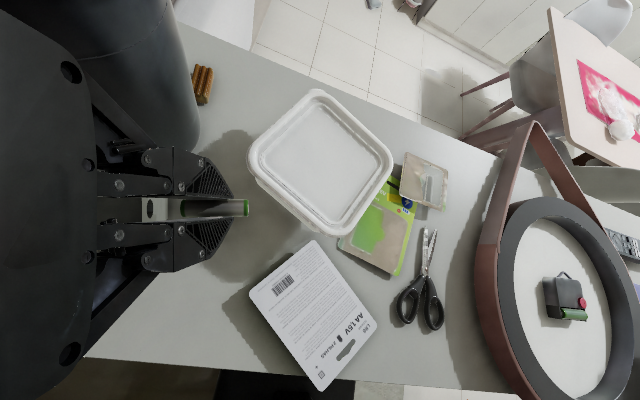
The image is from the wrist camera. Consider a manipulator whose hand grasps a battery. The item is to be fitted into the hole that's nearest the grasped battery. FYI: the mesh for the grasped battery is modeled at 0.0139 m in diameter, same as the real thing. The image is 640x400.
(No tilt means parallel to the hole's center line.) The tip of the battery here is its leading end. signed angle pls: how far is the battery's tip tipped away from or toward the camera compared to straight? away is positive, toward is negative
+4°
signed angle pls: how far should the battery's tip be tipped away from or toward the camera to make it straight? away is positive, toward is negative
-4°
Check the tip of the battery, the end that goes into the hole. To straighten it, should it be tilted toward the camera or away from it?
Toward the camera
